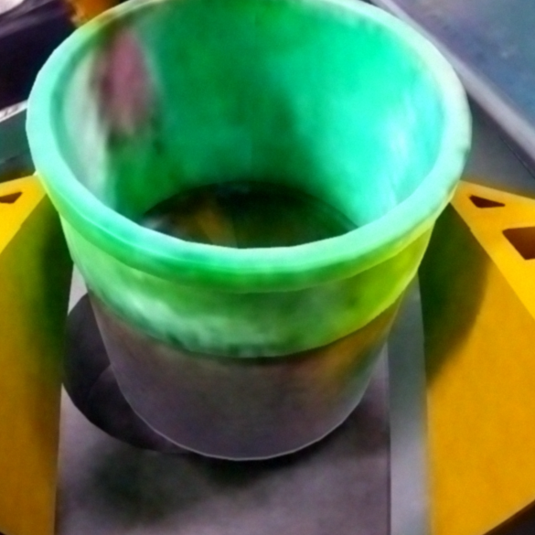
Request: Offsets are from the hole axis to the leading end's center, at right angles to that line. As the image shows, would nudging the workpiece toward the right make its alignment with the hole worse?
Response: Yes
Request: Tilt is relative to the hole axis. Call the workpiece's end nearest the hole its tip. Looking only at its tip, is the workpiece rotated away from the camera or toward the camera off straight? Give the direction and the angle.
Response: Away from the camera, 10°
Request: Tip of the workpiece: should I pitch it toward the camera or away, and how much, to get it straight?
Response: Toward, 10°
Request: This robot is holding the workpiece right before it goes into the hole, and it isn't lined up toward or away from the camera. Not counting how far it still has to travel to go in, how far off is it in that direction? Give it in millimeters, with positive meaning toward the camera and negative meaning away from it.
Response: +6.0 mm
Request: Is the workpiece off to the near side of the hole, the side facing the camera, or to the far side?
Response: near
